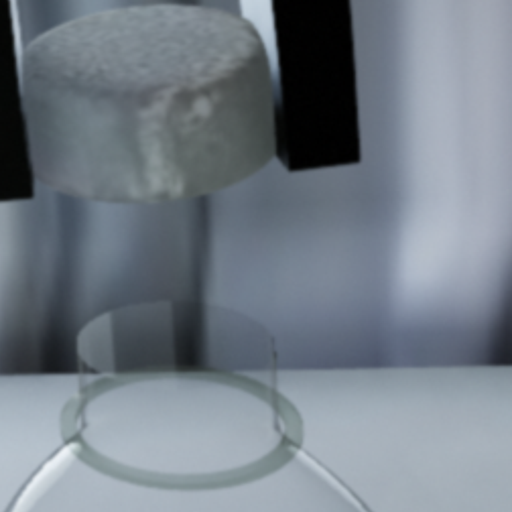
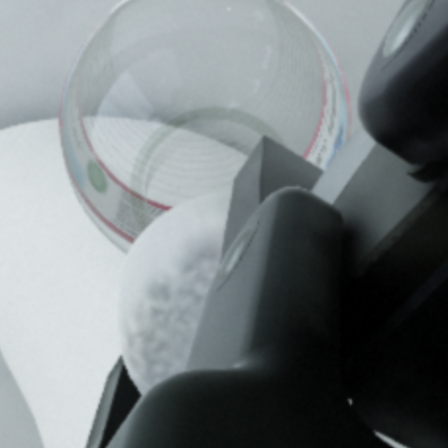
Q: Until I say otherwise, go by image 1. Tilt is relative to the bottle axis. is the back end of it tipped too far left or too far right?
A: left
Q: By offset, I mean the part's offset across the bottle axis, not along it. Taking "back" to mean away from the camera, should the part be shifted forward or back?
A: back
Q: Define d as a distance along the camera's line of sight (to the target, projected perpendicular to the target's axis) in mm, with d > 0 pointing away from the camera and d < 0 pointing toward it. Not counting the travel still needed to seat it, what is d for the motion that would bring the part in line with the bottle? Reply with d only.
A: 2
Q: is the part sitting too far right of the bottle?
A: no
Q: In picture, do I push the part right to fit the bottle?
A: Yes
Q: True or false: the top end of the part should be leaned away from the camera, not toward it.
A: True
